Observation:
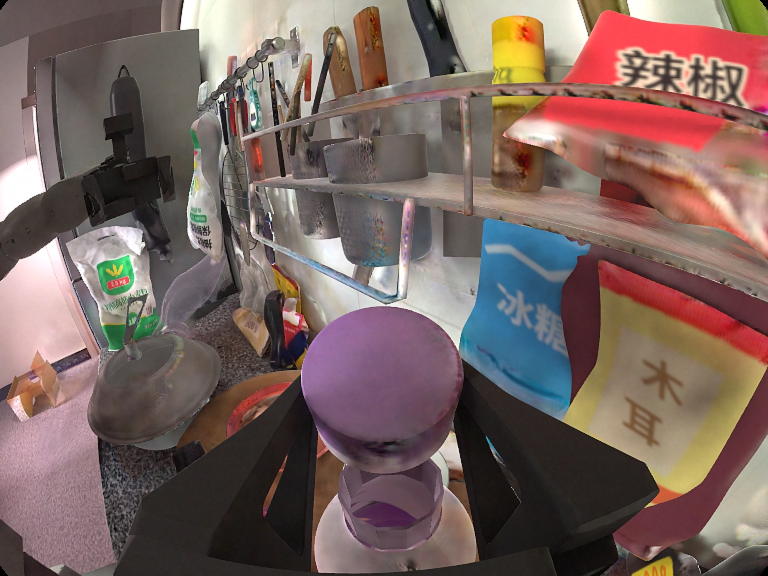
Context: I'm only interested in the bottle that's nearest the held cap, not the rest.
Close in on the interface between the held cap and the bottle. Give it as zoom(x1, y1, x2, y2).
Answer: zoom(250, 260, 550, 560)
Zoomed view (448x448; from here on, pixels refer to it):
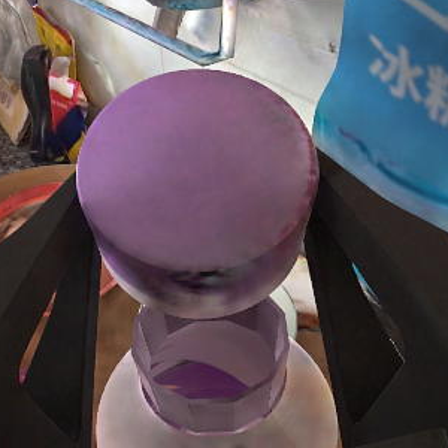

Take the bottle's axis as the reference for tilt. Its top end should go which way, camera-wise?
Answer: Away from the camera.

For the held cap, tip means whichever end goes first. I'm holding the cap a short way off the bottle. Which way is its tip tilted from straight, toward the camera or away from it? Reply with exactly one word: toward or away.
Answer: away

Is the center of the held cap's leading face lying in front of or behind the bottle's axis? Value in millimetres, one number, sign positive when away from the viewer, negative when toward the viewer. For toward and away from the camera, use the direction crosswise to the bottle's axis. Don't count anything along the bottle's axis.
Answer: 12

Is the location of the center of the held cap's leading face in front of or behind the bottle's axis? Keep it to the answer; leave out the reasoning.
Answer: Behind
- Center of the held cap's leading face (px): [199, 218]
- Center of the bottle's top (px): [209, 334]
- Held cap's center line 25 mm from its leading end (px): [196, 164]
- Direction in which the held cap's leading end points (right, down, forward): [0.02, 0.72, 0.70]
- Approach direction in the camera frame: [0.06, 0.89, 0.45]
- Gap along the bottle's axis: 35 mm
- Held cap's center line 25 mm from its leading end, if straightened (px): [192, 135]
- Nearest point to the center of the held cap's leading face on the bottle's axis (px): [202, 258]
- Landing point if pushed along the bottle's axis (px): [207, 299]
